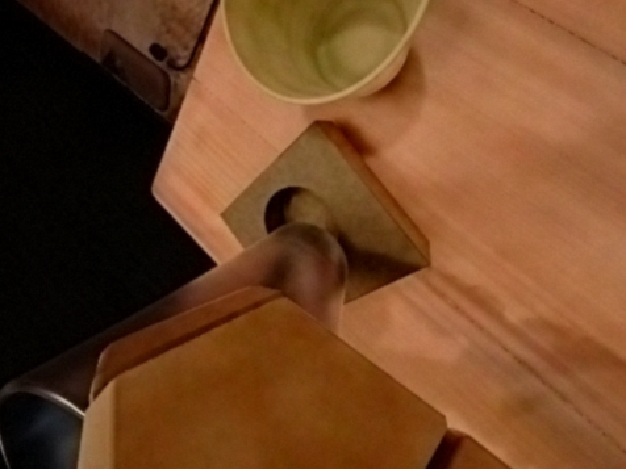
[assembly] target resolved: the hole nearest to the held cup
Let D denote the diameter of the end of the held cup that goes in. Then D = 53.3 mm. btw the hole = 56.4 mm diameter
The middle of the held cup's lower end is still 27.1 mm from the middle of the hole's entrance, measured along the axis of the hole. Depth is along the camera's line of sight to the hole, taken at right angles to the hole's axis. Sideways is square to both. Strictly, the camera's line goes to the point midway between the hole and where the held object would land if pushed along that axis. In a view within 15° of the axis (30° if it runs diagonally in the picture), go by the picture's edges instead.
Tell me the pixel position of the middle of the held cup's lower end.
(306, 260)
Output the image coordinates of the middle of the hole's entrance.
(298, 226)
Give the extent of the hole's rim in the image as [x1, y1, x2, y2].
[264, 186, 338, 263]
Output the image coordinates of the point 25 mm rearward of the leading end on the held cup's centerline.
(289, 286)
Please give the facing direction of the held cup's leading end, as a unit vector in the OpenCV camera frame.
[0.35, -0.23, 0.91]
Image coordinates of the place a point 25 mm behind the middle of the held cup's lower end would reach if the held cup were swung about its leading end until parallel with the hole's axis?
(285, 285)
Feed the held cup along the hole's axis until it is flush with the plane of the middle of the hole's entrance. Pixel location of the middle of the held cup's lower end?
(322, 240)
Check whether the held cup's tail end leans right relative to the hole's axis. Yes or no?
yes
